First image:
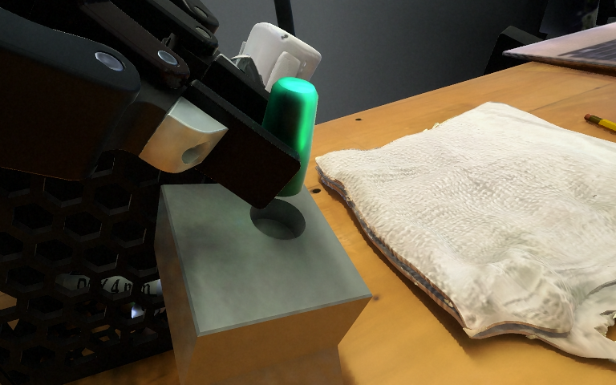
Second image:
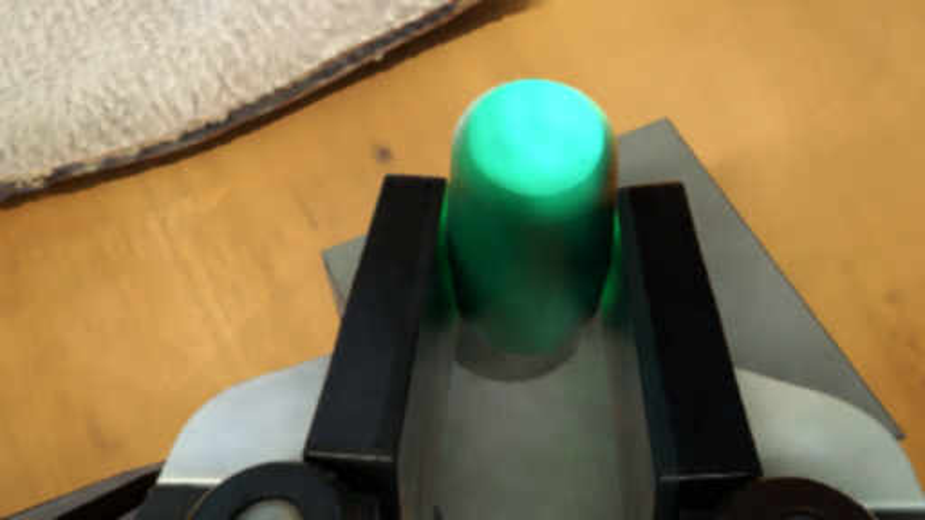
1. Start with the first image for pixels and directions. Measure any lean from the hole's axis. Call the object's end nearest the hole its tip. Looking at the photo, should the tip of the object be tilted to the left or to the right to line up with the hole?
To the left.

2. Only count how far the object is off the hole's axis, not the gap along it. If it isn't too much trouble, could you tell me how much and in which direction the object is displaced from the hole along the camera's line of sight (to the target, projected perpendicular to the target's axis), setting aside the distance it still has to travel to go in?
1.7 mm toward the camera

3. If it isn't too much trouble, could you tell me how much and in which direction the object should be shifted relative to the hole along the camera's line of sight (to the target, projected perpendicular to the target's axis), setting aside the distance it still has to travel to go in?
1.7 mm away from the camera

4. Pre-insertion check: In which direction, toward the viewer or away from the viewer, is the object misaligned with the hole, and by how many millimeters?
Toward the viewer, 1.7 mm

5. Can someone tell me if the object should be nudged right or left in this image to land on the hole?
It should be nudged right.

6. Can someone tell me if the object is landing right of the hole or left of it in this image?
It's landing left of it.

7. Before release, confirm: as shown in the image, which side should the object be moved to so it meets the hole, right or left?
Right
